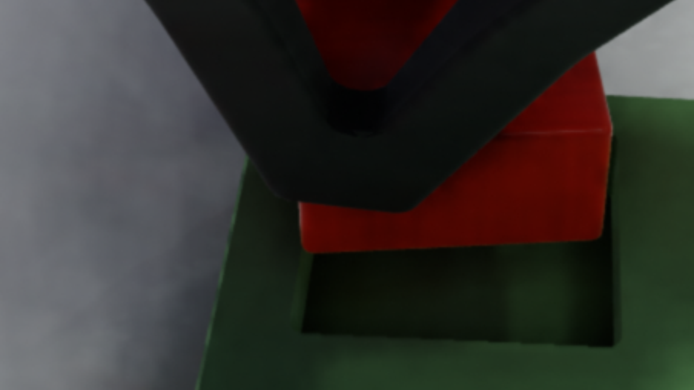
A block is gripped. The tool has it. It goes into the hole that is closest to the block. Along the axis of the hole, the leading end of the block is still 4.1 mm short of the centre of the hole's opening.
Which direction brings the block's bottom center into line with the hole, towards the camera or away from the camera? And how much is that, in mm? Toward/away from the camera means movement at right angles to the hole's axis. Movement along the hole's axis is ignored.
Towards, 7.6 mm
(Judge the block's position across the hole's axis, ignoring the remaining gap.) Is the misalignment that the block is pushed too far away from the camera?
Yes
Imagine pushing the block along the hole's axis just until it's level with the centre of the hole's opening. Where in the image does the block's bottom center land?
(442, 178)
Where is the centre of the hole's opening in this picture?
(463, 225)
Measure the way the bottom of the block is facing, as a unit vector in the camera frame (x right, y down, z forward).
[-0.06, 0.75, 0.66]
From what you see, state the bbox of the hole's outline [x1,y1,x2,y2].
[287, 116, 622, 347]
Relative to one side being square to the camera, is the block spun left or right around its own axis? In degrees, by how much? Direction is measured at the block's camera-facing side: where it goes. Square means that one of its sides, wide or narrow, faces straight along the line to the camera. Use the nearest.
Right, 5.0°
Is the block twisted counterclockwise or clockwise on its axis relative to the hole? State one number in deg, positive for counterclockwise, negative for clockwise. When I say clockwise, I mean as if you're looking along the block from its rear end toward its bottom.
+7.7
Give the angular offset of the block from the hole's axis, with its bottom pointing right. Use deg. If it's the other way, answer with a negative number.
+0.2
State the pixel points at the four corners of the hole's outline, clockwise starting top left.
(324, 116), (617, 131), (622, 347), (287, 332)
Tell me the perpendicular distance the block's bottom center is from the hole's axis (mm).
8.0 mm
